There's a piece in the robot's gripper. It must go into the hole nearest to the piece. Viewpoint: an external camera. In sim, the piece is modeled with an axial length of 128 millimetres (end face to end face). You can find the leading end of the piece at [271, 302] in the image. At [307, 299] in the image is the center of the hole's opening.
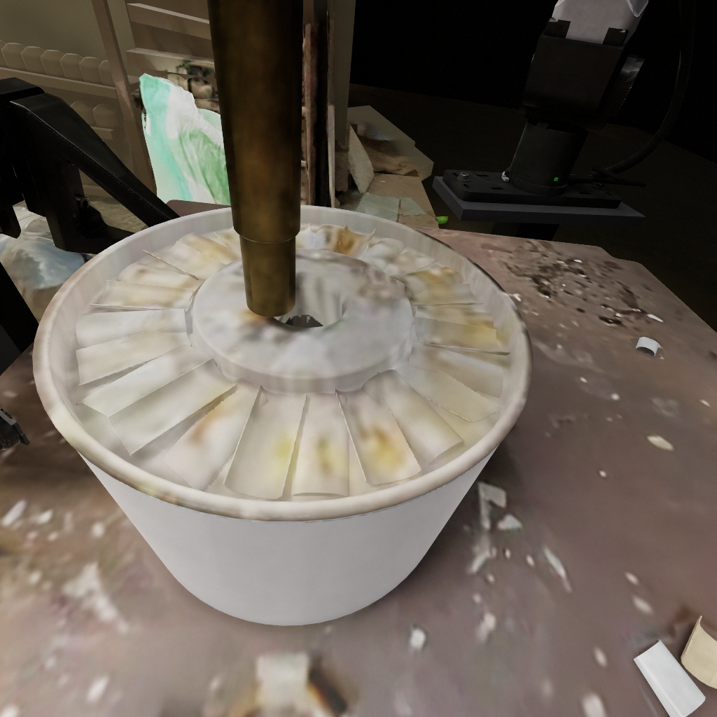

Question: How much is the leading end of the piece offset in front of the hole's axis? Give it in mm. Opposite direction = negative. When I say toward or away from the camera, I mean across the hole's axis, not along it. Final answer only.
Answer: 6.4
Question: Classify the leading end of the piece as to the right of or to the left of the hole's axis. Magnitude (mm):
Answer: Left, 10.3 mm
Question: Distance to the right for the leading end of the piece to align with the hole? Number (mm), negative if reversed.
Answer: 10.3
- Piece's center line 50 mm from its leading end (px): [259, 79]
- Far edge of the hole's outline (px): [305, 276]
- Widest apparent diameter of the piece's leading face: 49 px
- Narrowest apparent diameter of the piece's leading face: 28 px
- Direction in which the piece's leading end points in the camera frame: [-0.12, 0.72, 0.69]
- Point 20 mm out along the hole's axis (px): [308, 236]
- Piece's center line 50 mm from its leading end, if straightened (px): [256, 79]
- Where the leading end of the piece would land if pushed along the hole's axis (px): [271, 312]
